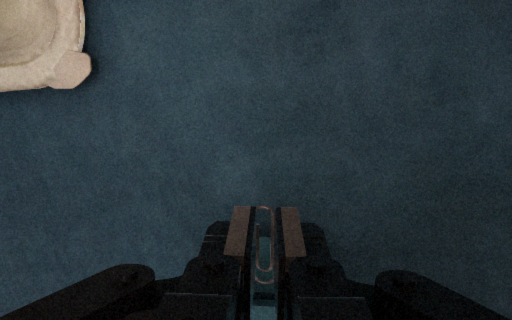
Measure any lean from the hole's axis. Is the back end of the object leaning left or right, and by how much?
Right, 5°
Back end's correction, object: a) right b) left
b
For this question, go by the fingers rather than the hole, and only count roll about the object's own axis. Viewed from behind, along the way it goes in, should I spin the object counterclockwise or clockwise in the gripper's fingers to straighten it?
counterclockwise
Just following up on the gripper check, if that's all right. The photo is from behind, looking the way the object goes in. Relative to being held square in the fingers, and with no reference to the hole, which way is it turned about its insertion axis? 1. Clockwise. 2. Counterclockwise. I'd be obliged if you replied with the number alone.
1
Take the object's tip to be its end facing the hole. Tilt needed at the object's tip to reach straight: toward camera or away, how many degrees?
Toward, 2°
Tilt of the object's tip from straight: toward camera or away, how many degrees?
Away, 2°
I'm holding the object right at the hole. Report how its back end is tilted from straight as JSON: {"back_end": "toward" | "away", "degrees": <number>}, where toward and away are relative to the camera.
{"back_end": "toward", "degrees": 2}
